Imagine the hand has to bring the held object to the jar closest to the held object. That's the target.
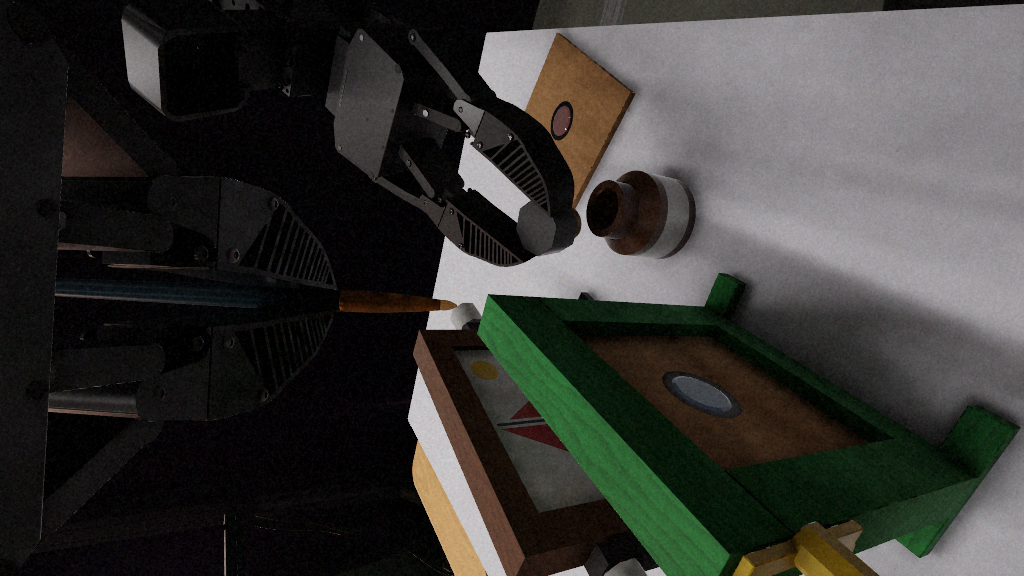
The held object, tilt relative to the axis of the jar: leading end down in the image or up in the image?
Up

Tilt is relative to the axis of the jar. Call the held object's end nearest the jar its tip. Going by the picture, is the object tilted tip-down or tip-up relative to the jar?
tip-up

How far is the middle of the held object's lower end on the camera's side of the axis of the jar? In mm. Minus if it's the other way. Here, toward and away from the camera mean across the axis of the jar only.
-8.2

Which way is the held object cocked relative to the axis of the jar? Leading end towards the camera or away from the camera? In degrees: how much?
14° away

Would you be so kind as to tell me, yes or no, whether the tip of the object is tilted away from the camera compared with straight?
Yes

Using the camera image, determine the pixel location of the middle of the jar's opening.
(603, 208)

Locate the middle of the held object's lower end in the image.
(569, 223)

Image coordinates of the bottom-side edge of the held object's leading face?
(568, 239)

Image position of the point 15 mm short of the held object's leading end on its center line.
(552, 225)

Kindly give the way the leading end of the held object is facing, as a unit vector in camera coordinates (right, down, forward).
[0.73, -0.17, 0.66]

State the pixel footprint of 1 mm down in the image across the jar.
1.7

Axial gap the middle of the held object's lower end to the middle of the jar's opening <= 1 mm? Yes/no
No

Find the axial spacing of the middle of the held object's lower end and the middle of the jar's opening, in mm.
17.1

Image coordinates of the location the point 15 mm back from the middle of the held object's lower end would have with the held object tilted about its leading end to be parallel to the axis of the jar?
(548, 220)

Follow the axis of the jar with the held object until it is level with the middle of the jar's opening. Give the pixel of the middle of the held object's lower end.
(591, 226)

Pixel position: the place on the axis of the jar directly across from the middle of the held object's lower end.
(581, 204)
